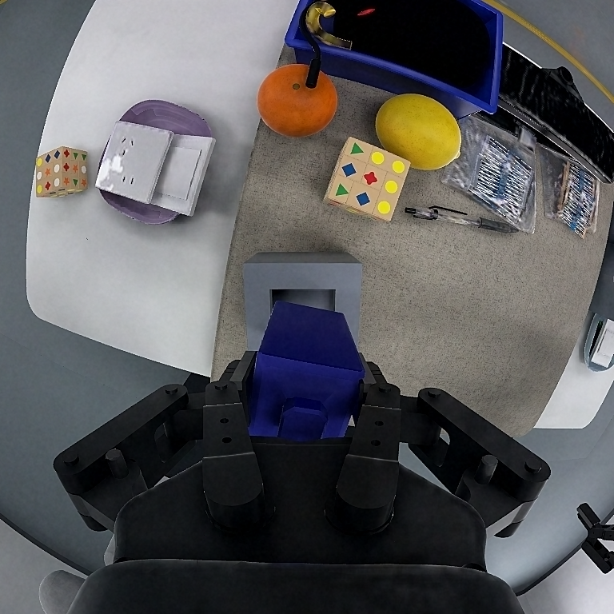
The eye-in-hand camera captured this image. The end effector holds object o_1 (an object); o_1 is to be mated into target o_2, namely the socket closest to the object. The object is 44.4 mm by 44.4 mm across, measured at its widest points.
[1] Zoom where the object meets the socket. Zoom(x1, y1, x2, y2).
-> zoom(160, 230, 420, 490)
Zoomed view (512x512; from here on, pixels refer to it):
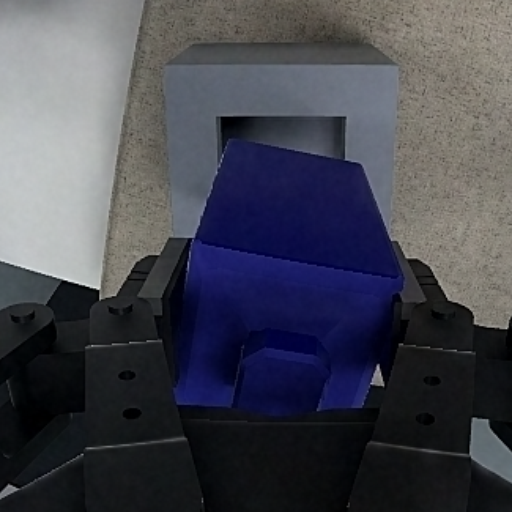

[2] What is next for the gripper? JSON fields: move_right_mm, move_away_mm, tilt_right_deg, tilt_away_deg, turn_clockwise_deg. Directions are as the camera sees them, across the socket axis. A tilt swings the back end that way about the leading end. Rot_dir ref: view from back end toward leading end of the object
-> {"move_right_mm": -0.7, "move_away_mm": -0.3, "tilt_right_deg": 0, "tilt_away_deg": 0, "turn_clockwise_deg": -12}

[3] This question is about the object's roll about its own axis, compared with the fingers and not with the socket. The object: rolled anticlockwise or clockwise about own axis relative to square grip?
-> clockwise
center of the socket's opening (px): (281, 177)
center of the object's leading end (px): (282, 212)
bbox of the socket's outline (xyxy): [215, 115, 346, 235]
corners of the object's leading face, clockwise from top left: (228, 136), (363, 163), (332, 281), (207, 257)
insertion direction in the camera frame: [-0.01, -0.29, 0.96]
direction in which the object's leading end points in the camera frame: [0.00, -0.29, 0.96]
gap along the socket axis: 34.6 mm
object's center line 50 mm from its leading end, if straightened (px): (282, 287)
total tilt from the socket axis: 0°
